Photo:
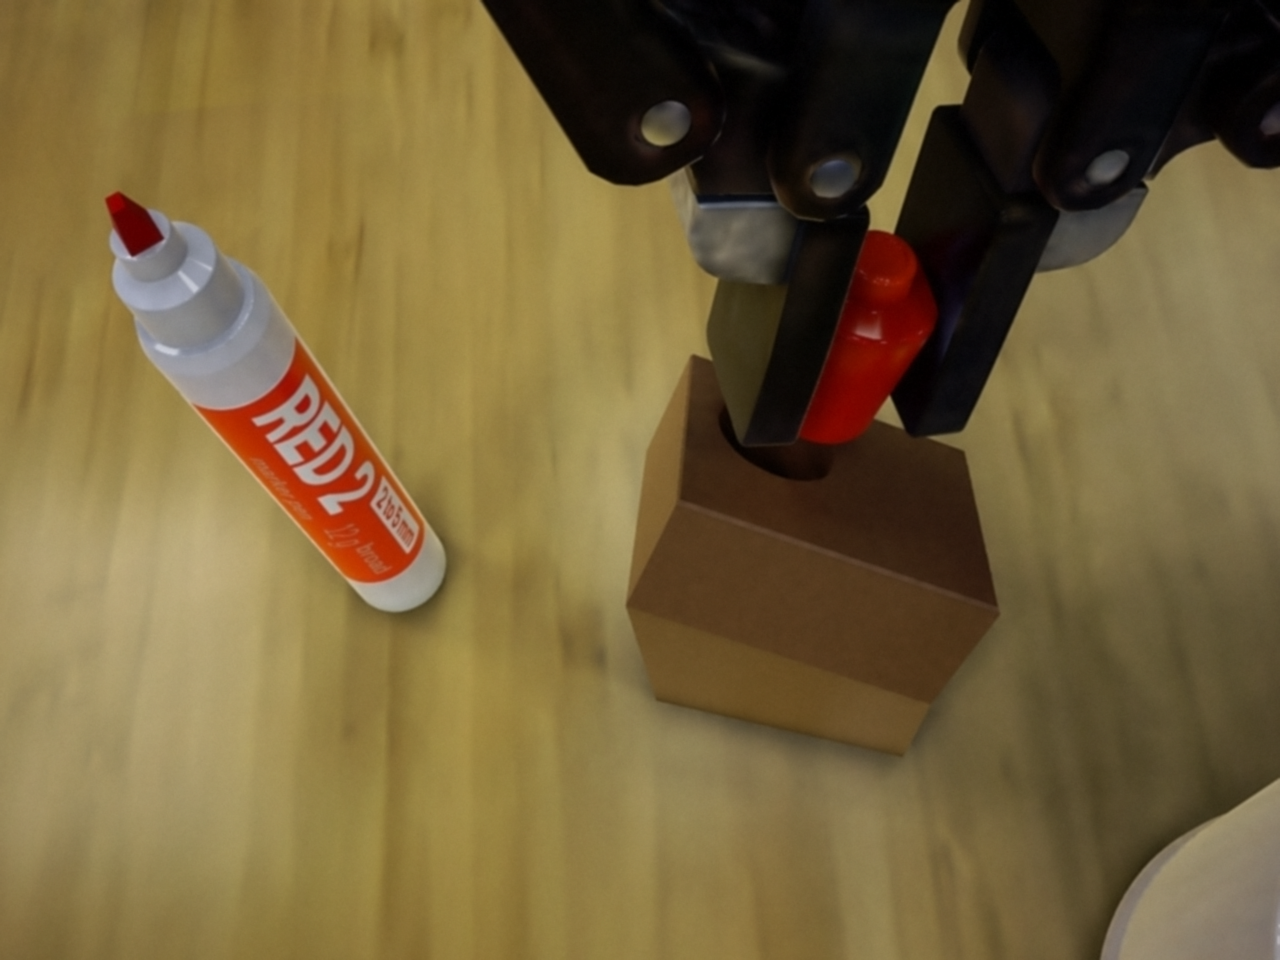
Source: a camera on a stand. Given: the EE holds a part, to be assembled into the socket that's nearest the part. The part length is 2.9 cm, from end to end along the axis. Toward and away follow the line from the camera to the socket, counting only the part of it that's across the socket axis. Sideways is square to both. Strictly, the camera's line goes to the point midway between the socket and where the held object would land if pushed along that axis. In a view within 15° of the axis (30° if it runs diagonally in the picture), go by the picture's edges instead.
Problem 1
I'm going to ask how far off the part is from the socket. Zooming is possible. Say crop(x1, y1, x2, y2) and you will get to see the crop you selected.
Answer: crop(570, 180, 1070, 680)
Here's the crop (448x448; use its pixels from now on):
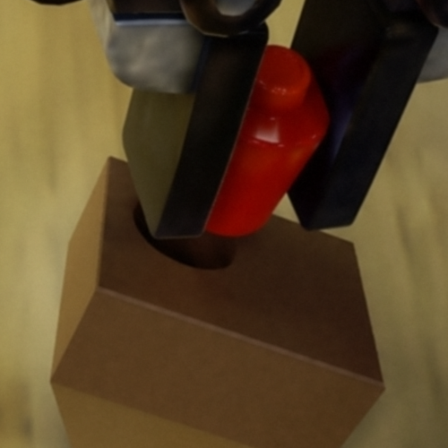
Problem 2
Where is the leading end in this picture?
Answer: (223, 195)
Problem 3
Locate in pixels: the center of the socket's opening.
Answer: (184, 231)
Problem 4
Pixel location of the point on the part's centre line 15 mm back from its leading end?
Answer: (250, 133)
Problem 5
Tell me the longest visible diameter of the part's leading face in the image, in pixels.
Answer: 102
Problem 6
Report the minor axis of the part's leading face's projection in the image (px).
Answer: 78
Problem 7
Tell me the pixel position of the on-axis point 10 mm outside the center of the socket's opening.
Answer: (211, 182)
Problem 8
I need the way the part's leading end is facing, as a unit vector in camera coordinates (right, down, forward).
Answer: [-0.14, 0.53, 0.84]
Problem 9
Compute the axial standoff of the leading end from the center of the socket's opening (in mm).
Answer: 9.1
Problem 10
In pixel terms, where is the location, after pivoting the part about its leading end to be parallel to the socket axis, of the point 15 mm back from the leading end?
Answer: (267, 115)
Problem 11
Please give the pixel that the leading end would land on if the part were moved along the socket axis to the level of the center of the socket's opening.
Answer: (198, 240)
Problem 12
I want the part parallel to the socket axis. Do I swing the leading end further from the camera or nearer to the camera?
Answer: Nearer
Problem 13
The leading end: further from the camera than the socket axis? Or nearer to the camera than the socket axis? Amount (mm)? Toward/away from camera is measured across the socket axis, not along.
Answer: 0.4 mm nearer
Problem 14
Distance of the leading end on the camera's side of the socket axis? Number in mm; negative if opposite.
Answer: 0.4
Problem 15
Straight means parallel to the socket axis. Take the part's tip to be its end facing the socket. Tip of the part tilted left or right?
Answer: Right
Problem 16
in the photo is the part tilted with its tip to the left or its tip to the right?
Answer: right
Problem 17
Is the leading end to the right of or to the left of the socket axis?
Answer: Right
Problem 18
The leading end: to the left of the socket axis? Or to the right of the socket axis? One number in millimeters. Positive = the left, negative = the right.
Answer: -2.6
